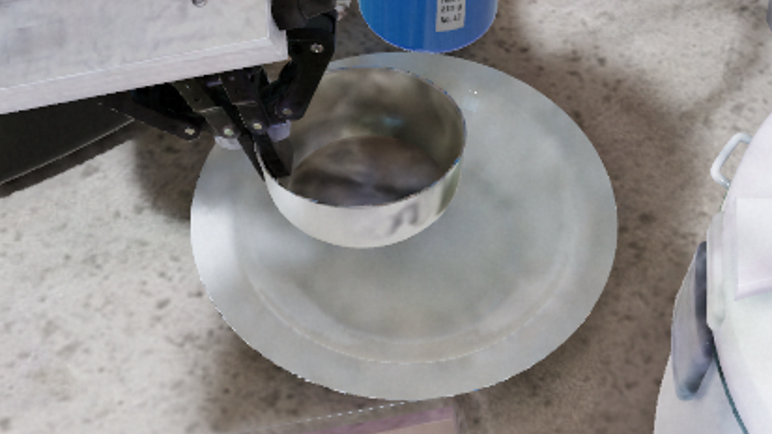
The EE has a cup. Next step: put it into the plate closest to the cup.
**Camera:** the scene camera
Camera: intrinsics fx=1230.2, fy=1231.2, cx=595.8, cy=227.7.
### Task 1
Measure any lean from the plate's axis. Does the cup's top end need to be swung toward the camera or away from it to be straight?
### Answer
The top end needs to be swung toward the camera.

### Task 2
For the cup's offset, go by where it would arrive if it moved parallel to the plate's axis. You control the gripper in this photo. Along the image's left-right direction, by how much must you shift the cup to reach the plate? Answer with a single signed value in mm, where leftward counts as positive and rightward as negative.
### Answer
-23 mm

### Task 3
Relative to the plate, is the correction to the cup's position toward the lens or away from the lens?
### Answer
Toward the lens

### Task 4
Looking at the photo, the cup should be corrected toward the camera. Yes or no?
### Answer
Yes

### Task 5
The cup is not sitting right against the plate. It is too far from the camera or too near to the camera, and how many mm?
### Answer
Too far from the camera, by 7 mm.

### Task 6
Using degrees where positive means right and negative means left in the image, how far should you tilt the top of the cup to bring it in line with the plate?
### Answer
3°

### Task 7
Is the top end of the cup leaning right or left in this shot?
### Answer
Left.

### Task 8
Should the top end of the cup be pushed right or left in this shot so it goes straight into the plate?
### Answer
Right.
